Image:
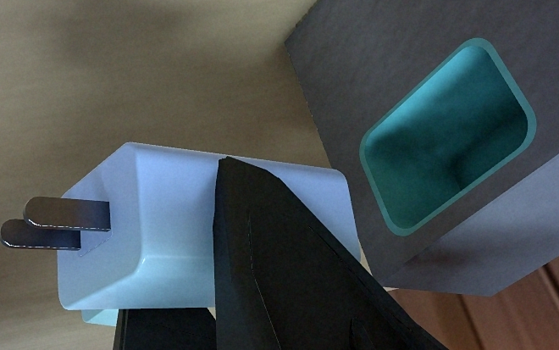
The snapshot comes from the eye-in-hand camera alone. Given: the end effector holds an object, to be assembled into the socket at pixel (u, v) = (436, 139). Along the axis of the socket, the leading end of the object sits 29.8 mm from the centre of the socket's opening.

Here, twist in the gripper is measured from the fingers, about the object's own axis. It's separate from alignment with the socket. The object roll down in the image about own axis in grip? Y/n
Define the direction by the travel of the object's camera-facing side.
Yes
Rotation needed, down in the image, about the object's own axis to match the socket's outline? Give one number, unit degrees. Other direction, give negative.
-15
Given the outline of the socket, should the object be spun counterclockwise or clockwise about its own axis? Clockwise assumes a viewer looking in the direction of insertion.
Counterclockwise
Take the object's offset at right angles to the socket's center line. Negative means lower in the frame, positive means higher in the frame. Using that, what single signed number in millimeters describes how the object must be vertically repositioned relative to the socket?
+28.7 mm
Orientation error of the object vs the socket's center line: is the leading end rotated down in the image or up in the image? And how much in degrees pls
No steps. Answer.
3 degrees up
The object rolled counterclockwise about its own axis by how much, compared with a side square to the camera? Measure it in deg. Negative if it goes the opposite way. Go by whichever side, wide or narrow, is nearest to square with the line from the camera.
17
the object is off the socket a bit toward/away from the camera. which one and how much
away, 6.7 mm
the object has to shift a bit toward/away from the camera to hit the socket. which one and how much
toward, 6.7 mm
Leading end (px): [298, 240]
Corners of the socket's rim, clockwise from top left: [358, 143], [477, 35], [537, 133], [398, 237]
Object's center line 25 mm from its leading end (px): [200, 235]
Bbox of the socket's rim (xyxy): [358, 35, 537, 237]
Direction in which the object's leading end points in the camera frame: [0.82, 0.12, 0.56]
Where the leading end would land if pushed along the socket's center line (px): [391, 253]
